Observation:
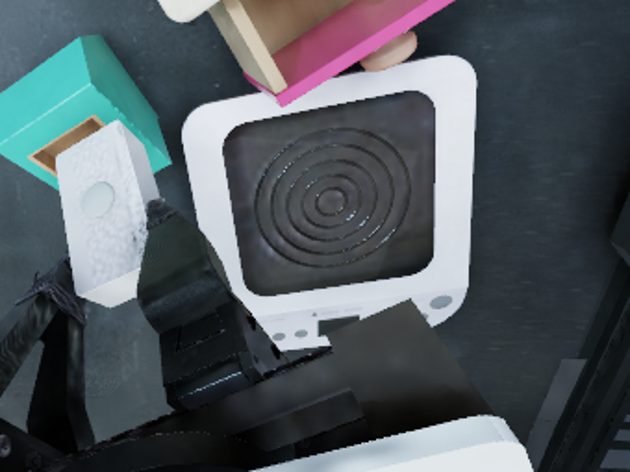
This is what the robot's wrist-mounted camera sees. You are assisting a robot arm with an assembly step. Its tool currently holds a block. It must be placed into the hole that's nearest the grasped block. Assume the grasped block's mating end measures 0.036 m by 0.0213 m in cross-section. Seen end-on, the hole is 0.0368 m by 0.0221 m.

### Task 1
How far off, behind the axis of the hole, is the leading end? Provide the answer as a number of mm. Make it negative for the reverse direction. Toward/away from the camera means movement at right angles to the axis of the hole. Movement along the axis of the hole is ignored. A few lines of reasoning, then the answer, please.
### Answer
Leading end at (99, 149), hole at (75, 148)
Gap along the axis ≈ 10.6 mm
Pushed straight in, it lands at (95, 132)
Its miss has a component of 12.1 px toward the viewer
Scale that way ≈ 1.41 px/mm
Offset = 12.1 / 1.41 = 8.6 mm
Answer: -8.6

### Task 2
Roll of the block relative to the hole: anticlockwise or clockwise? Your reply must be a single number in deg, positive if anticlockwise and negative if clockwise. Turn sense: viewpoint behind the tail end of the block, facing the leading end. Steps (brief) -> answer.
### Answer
Across its leading end, its midline runs from (69, 166) to (131, 130)
Matched to the hole, that would run from (69, 166) to (130, 130)
So it's rolled about 1° clockwise
Answer: -1

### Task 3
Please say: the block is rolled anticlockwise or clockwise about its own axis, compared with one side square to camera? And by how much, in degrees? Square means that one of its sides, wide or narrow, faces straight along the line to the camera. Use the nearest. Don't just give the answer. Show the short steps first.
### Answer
Across its leading end, its midline runs from (69, 166) to (131, 130)
Square to the camera, that would run from (62, 157) to (136, 141)
So it's rolled about 26° anticlockwise
Answer: anticlockwise, 26°

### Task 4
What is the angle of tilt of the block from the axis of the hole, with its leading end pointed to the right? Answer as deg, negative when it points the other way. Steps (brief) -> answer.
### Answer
Leading end at (99, 149)
50 mm back along its center line: (120, 241)
If it were straight, that would be at (120, 240)
The difference has a component of 0.4 px to the left
At about 2.48 px/mm, that's 0.4 / 2.48 = 0.2 mm
Its tail end leans asin(0.2 / 50) = 0° that way
Answer: 0

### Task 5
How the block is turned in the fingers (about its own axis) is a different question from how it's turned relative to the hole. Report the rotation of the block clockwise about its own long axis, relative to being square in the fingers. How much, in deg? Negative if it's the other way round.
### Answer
0
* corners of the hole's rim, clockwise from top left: (31, 156), (92, 117), (118, 141), (61, 176)
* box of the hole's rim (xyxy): [31, 117, 118, 176]
